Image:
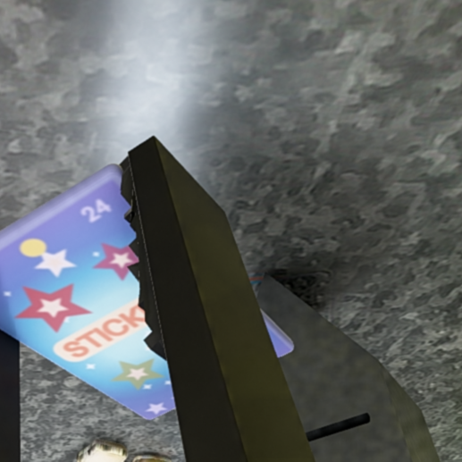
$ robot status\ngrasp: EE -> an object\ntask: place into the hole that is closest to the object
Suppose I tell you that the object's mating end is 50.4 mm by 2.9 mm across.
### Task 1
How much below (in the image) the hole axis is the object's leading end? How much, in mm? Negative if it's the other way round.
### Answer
13.9

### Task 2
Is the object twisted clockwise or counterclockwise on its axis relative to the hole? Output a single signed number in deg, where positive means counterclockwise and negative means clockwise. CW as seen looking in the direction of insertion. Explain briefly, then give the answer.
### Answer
Across its leading end, its midline runs from [151, 417] to [292, 348]
Matched to the hole, that would run from [150, 410] to [294, 355]
So it's rolled about 5° counterclockwise
=> 5

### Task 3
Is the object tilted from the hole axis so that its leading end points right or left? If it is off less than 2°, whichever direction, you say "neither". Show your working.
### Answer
Leading end at [219, 384]
50 mm back along its center line: [114, 303]
If it were straight, that would be at [116, 302]
The difference has a component of 2.3 px left
At about 3.65 px/mm, that's 2.3 / 3.65 = 0.6 mm
Its tail end leans asin(0.6 / 50) = 1° that way, so its leading end points right
=> neither

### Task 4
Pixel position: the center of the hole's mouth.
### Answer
[303, 438]

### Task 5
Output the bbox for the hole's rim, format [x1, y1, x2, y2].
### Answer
[242, 414, 370, 460]

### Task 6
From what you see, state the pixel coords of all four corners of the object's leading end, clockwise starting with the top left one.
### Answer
[150, 412], [290, 344], [293, 352], [152, 421]

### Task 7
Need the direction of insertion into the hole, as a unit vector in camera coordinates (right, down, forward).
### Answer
[0.57, 0.55, 0.61]

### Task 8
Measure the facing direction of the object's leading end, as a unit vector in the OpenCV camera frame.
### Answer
[0.58, 0.54, 0.61]
